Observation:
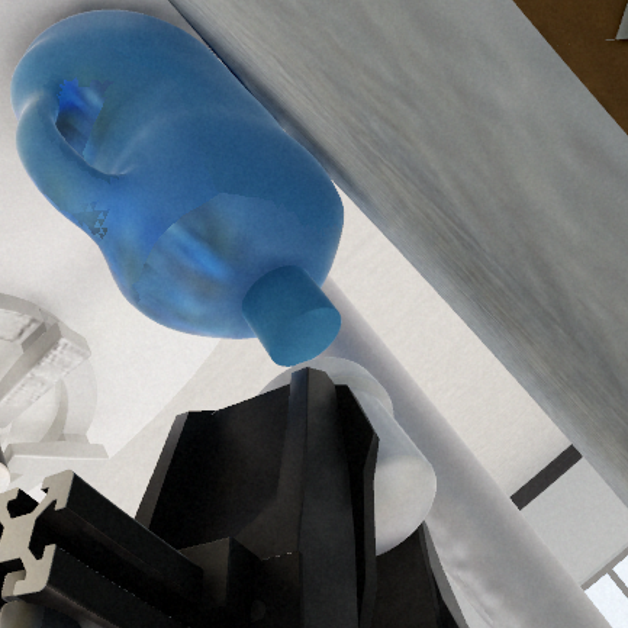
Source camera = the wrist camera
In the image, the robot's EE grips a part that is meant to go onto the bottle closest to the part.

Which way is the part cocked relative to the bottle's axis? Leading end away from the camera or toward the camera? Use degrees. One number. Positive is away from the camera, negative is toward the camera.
20

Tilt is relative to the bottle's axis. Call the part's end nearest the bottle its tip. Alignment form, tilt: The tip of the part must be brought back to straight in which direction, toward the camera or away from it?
The tip must be brought back 20° toward the camera.

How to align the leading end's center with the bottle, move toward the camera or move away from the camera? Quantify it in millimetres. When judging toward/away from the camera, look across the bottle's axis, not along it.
5 mm away

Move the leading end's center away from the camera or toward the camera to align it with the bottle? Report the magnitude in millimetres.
5 mm away

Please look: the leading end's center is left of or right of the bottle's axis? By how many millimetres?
8 mm left

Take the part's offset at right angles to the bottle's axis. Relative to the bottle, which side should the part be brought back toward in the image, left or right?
Right

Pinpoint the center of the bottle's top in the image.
[307, 338]

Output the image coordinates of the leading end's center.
[311, 422]

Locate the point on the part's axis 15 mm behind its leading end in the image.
[352, 477]

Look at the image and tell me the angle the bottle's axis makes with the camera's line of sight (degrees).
58

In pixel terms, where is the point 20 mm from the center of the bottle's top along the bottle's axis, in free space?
[366, 418]

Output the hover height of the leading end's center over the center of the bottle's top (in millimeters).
17

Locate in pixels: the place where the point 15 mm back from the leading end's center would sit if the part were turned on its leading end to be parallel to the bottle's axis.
[360, 493]
